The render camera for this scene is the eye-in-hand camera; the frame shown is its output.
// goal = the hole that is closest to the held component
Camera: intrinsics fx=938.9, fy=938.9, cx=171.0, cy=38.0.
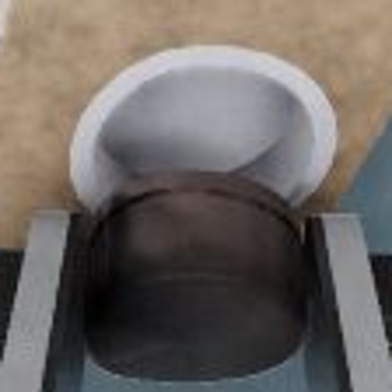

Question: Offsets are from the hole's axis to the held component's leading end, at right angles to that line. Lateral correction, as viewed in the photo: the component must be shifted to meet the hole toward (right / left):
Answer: Right
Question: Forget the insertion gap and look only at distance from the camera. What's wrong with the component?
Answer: Too far from the camera.
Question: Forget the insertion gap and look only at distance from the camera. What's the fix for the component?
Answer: Move it toward the camera.
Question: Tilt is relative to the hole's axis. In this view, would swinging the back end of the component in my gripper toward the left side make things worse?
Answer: Yes
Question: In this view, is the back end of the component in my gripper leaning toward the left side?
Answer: Yes
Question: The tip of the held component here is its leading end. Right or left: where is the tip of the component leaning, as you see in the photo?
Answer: right
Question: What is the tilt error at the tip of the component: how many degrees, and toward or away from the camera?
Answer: 6° toward the camera
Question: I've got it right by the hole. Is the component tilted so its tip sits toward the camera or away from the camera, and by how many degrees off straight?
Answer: Tip toward the camera, 6°
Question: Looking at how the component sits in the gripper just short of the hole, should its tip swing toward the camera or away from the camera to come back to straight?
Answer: Its tip should swing 6° away from the camera.
